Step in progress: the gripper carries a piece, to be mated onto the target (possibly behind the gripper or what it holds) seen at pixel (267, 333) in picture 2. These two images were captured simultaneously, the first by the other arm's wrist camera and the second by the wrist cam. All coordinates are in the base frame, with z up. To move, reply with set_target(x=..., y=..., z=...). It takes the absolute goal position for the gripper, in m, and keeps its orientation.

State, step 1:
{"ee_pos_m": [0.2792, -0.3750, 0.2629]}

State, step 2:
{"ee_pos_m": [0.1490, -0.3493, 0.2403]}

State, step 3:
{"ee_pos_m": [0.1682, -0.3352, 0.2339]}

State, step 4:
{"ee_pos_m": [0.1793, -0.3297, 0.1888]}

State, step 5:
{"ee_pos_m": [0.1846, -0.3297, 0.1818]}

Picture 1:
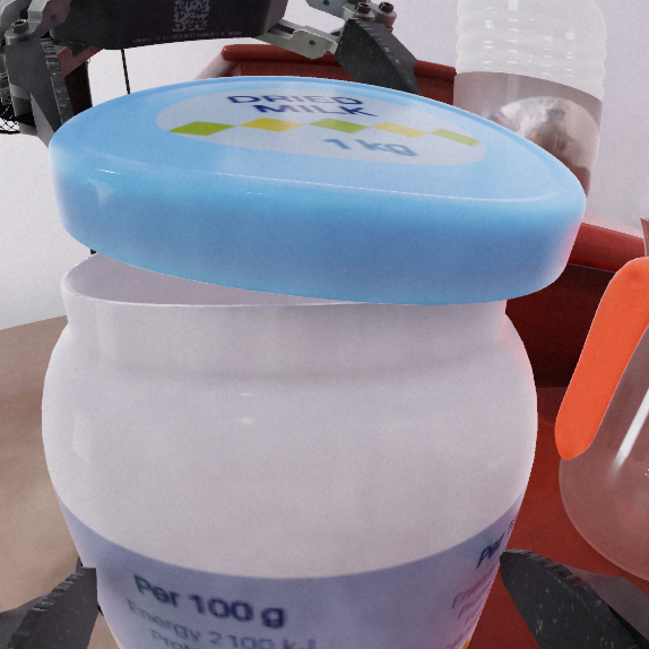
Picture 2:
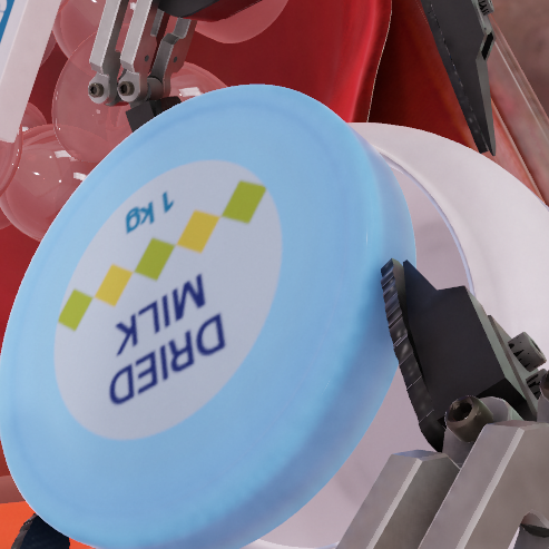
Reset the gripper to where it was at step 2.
set_target(x=0.1490, y=-0.3493, z=0.2403)
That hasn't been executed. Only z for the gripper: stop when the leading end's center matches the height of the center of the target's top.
set_target(x=0.1846, y=-0.3297, z=0.1636)
